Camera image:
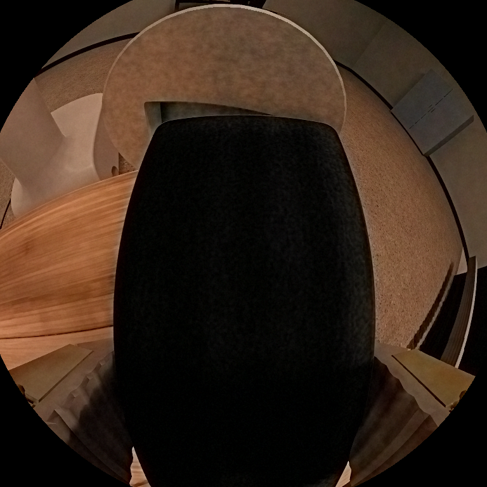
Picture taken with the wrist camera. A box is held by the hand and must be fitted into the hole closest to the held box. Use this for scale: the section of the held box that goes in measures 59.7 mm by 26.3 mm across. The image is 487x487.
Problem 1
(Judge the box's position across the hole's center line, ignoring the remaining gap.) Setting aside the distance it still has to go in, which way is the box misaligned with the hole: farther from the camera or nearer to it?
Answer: Nearer
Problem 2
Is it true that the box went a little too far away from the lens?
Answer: No
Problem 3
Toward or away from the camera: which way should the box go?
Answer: Away from the camera
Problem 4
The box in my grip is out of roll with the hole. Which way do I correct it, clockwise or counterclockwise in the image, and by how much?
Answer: Clockwise, by 14°.
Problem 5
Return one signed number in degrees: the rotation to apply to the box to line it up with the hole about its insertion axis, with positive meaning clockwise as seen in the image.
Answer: 14
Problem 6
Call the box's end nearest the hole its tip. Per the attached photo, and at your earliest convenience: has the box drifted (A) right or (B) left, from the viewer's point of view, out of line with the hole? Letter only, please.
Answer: A
